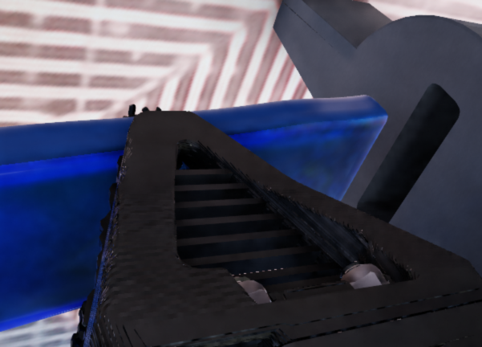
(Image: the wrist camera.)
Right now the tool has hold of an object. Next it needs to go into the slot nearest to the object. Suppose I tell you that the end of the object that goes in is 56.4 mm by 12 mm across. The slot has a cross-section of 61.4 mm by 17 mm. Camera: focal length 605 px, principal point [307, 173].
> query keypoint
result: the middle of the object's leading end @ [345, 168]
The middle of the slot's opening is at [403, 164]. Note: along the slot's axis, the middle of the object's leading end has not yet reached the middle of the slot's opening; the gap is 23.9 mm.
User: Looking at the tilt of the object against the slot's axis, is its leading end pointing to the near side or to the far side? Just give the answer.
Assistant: Far side

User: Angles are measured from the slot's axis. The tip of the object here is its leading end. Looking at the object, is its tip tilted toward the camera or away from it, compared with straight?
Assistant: away
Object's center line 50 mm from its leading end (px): [220, 193]

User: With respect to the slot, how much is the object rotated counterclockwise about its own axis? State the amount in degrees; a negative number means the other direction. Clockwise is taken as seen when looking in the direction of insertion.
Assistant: 0
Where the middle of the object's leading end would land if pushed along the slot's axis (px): [397, 167]
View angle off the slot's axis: 45 degrees

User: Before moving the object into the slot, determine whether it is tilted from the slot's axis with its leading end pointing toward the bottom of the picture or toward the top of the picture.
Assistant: Up

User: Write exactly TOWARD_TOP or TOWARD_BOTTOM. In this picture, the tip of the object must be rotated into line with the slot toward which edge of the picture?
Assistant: TOWARD_BOTTOM
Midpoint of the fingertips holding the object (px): [138, 192]
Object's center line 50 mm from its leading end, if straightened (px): [208, 172]
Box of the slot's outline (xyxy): [354, 78, 463, 241]

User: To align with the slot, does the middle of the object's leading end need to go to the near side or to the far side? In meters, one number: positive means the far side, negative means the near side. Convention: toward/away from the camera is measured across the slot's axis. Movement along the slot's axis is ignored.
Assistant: -0.0028
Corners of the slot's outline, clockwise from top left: [433, 78], [463, 110], [376, 241], [354, 208]
